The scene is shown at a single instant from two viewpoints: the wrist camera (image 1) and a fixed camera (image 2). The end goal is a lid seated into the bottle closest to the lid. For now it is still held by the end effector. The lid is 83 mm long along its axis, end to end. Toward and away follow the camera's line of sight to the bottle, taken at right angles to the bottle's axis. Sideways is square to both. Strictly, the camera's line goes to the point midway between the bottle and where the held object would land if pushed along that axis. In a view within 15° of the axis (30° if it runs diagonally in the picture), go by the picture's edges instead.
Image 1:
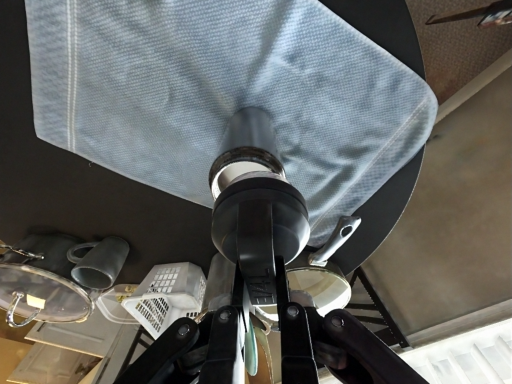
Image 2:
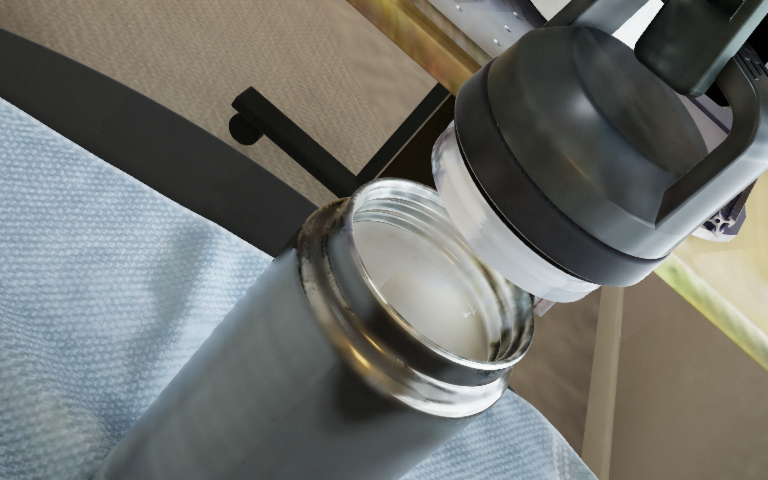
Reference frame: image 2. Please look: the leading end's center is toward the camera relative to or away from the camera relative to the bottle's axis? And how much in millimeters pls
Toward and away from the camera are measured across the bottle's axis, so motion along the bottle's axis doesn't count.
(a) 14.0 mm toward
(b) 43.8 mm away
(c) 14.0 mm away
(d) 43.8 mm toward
c
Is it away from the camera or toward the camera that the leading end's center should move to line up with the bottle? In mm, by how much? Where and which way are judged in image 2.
Toward, 14.0 mm
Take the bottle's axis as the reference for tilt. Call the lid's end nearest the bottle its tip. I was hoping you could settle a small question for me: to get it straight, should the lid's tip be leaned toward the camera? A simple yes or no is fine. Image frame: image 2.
Yes
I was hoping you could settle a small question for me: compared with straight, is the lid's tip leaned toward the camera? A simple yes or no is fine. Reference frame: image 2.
No
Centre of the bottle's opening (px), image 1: [246, 192]
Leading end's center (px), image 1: [259, 202]
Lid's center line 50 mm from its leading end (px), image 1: [260, 246]
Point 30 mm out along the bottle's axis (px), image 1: [245, 211]
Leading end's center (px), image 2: [516, 210]
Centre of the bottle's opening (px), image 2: [446, 266]
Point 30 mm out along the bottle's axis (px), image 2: [507, 207]
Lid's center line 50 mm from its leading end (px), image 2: [635, 108]
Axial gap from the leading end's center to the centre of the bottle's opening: 24.3 mm
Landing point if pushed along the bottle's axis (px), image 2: [468, 256]
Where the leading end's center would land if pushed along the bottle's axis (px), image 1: [259, 187]
